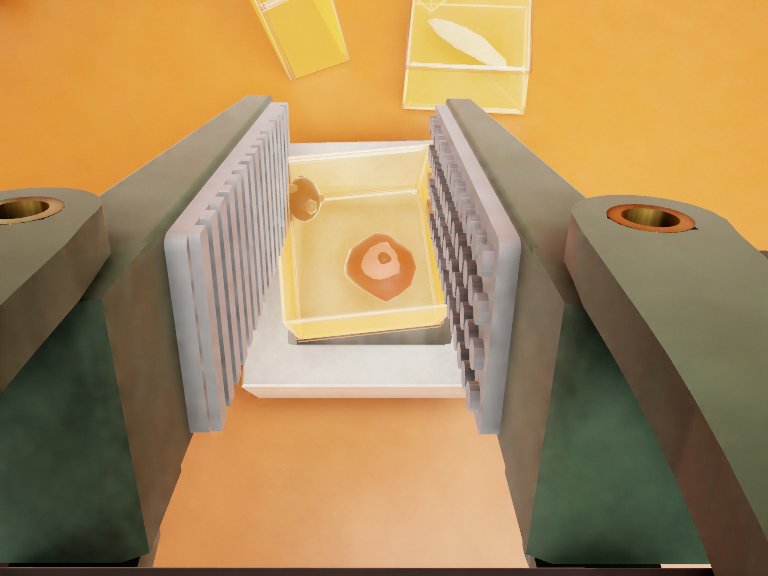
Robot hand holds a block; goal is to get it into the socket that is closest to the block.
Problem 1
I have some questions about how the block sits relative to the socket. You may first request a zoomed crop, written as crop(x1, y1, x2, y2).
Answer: crop(200, 130, 490, 420)
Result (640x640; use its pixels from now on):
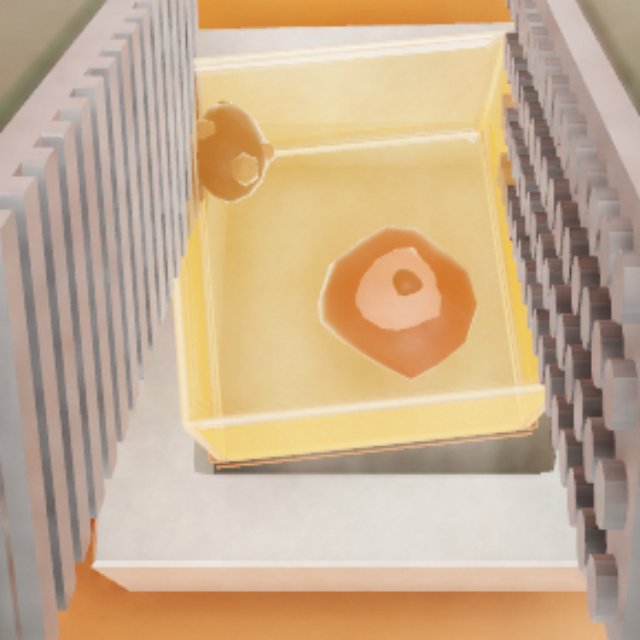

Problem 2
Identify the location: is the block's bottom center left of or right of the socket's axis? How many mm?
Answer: left, 2 mm

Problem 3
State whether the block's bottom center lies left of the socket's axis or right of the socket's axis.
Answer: left
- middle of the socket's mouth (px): (376, 290)
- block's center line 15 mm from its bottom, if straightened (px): (340, 225)
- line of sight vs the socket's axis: 21 deg
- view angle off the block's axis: 21 deg
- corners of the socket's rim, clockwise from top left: (211, 124), (547, 118), (556, 473), (192, 474)

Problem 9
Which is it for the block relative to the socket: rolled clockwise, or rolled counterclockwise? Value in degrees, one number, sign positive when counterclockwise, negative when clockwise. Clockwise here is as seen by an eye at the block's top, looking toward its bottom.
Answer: 7

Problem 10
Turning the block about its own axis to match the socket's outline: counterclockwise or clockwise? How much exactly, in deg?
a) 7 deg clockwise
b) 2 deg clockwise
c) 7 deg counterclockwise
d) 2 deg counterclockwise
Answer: a

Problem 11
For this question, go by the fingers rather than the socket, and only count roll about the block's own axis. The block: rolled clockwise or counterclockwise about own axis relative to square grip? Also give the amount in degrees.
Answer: counterclockwise, 7 deg
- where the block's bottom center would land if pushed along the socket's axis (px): (359, 299)
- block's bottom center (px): (356, 290)

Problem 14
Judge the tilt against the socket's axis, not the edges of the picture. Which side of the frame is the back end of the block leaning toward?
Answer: Right

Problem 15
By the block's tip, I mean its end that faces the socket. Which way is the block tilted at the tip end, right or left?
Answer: Left

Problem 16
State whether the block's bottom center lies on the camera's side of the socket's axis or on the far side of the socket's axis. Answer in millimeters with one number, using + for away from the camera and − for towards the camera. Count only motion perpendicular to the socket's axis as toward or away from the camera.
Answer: 0

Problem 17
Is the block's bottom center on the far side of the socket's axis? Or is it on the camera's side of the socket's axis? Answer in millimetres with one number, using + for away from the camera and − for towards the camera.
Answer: 0
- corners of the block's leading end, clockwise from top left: (186, 152), (490, 123), (537, 436), (210, 472)

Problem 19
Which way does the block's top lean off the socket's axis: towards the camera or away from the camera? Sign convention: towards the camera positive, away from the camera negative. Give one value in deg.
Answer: 0
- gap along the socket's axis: 3 mm
